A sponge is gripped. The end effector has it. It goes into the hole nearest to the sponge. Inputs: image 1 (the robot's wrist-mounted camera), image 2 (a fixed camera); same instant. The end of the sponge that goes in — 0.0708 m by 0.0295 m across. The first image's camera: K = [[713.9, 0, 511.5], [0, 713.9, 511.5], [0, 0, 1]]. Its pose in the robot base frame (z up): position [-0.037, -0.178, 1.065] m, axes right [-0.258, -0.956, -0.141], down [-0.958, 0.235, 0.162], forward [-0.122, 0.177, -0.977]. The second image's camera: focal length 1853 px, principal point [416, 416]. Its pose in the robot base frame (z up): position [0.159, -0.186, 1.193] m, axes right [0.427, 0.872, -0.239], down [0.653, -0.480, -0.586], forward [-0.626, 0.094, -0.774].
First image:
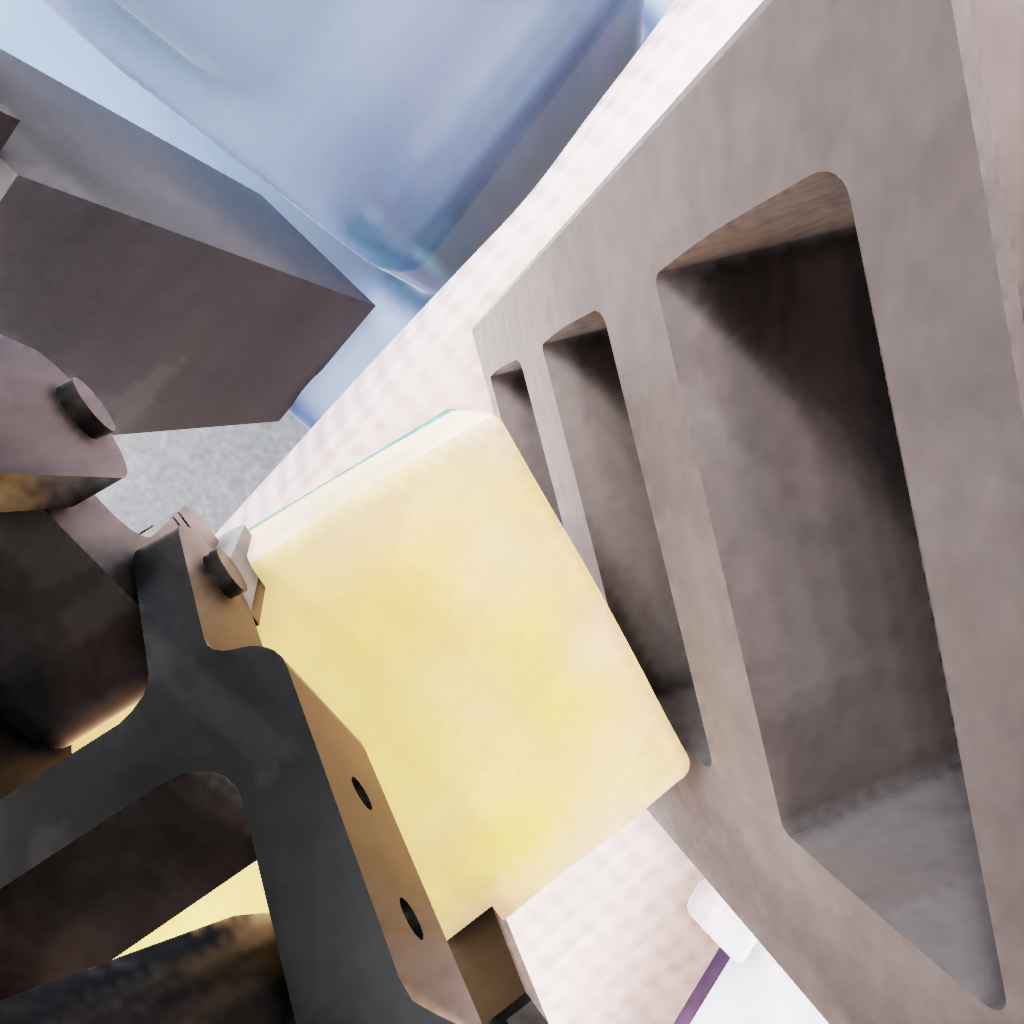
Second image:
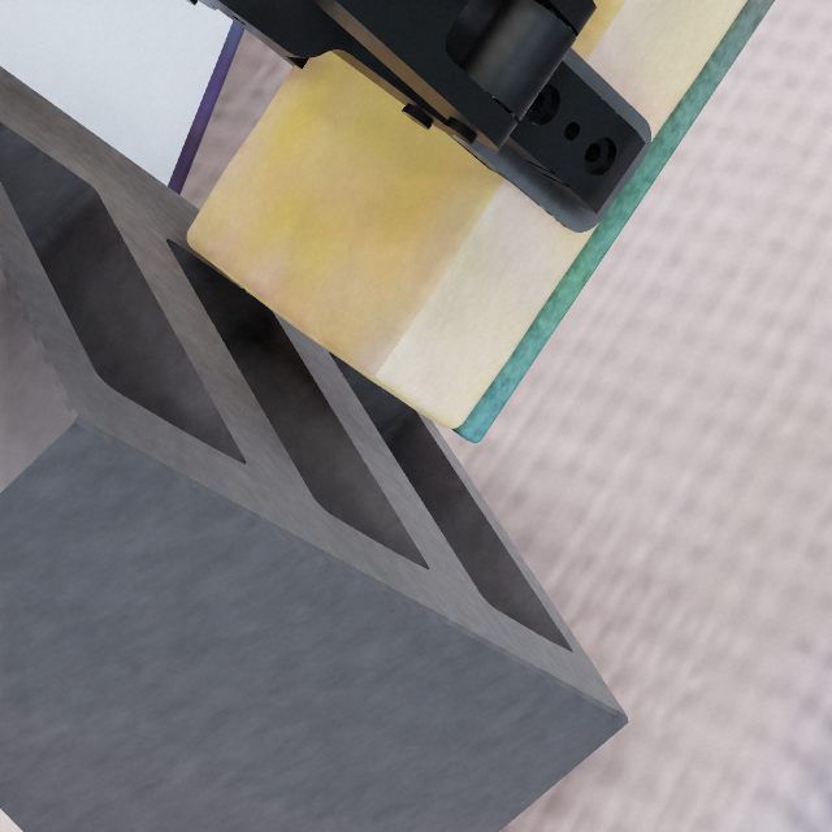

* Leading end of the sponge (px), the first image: [574, 582]
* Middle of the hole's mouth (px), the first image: [620, 538]
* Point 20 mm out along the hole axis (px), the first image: [513, 571]
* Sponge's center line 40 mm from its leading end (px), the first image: [373, 719]
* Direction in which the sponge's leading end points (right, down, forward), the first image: [0.82, -0.53, 0.20]
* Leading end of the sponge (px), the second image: [318, 340]
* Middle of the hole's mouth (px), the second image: [292, 397]
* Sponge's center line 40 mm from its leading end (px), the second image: [441, 154]
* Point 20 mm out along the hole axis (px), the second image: [372, 323]
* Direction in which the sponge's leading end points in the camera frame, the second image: [-0.55, 0.83, 0.05]
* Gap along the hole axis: 10.4 mm
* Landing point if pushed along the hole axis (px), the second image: [278, 378]
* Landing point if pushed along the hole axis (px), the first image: [629, 564]
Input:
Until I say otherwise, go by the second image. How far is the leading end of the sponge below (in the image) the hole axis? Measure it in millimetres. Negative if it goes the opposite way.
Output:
-4.4
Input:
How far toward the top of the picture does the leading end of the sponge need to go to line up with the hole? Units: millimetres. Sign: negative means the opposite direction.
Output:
-4.4
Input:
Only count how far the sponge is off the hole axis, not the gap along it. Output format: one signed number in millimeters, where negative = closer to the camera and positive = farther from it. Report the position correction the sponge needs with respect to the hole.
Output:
-2.1
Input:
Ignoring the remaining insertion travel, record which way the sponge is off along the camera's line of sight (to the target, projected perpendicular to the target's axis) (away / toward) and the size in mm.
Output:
Away, 2.1 mm
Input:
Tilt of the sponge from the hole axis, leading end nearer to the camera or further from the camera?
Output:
Nearer
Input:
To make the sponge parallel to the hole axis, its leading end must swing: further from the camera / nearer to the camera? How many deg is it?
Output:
Further, 9.1 degrees
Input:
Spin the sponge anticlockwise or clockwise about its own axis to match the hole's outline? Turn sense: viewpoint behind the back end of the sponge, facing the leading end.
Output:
Anticlockwise
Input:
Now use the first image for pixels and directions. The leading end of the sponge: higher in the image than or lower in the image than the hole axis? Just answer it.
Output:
Lower
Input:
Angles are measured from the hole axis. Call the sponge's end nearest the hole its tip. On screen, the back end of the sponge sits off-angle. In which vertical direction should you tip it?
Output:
Up
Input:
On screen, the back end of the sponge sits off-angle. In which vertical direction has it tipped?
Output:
Down
